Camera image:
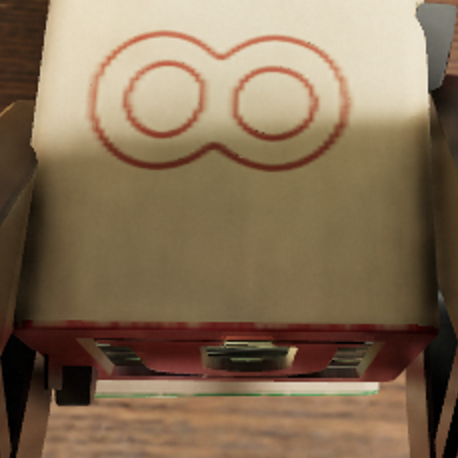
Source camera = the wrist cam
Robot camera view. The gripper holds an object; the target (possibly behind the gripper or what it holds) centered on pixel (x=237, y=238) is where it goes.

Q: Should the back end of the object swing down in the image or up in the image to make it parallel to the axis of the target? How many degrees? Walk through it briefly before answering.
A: Leading end at [238, 217]
20 mm back along its center line: [235, 155]
If it were straight, that would be at [251, 201]
The difference has a component of 46.1 px up in the image
At about 12.67 px/mm, that's 46.1 / 12.67 = 3.6 mm
Its back end leans asin(3.6 / 20) = 10° that way, so its leading end points down in the image
Final answer: down, 10°

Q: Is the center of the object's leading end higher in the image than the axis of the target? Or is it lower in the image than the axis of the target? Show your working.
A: Leading end at [238, 217], target at [237, 238]
Gap along the axis ≈ 6.1 mm
Pushed straight on, it lands at [234, 220]
Its miss has a component of 17.5 px up in the image
Scale that way ≈ 10.12 px/mm
Offset = 17.5 / 10.12 = 1.7 mm
Final answer: higher

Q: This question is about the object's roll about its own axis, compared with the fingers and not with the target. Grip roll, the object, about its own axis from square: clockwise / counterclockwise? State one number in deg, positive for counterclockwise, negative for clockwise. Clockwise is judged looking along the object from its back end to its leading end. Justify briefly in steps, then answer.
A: Across its leading end, its midline runs from [85, 214] to [388, 219]
Square in the fingers, that would run from [85, 218] to [388, 215]
So it's rolled about 2° clockwise
Final answer: -2

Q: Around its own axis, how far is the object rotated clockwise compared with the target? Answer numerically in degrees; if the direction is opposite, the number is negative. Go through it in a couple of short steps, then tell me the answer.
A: Across its leading end, its midline runs from [85, 214] to [388, 219]
Matched to the target, that would run from [85, 217] to [388, 216]
So it's rolled about 1° clockwise
Final answer: +1

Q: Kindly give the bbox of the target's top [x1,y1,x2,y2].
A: [81, 87, 380, 400]

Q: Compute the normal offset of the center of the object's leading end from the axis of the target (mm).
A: 1.7 mm
